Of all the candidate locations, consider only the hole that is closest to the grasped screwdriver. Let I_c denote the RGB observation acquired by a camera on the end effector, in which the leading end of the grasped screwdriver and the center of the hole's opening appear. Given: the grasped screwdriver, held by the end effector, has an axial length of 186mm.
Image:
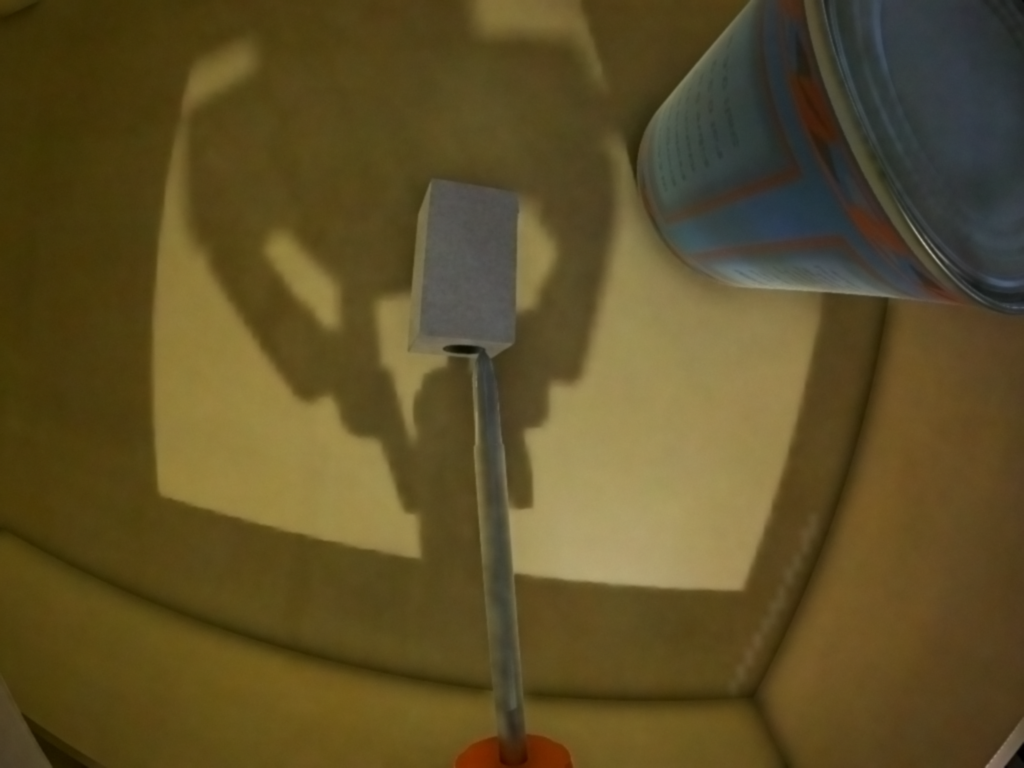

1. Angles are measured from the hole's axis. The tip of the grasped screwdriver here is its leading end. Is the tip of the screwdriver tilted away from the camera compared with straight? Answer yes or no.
yes
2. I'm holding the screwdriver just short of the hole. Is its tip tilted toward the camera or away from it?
Away from the camera.
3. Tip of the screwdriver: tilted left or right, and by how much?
Left by 5°
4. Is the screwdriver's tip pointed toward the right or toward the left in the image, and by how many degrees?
Toward the left, 5°
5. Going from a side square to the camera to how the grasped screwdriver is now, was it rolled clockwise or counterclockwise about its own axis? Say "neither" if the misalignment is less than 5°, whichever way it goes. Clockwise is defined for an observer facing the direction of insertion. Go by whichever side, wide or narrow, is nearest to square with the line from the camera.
Clockwise
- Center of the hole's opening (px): [464, 349]
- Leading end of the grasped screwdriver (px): [482, 351]
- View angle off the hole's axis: 78°
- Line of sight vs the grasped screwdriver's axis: 76°
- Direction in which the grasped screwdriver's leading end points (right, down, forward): [-0.07, -0.98, 0.17]
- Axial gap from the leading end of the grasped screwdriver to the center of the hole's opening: 0.2 mm
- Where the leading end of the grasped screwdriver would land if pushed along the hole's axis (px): [482, 350]
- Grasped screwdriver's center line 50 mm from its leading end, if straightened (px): [477, 570]
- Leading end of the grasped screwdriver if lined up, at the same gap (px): [464, 350]
